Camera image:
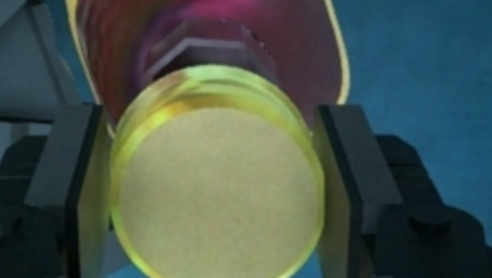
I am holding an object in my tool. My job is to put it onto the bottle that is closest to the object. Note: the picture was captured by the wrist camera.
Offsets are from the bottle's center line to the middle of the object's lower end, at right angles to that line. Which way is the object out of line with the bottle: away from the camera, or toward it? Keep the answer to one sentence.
It is out of line away from the camera.
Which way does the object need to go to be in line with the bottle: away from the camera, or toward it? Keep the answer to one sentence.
It needs to go toward the camera.
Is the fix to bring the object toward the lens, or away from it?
Toward the lens, 2 mm.
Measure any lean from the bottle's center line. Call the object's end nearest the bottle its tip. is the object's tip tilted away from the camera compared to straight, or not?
yes
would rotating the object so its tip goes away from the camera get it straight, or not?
no
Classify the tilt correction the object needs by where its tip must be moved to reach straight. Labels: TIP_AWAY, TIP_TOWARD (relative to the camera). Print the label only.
TIP_TOWARD
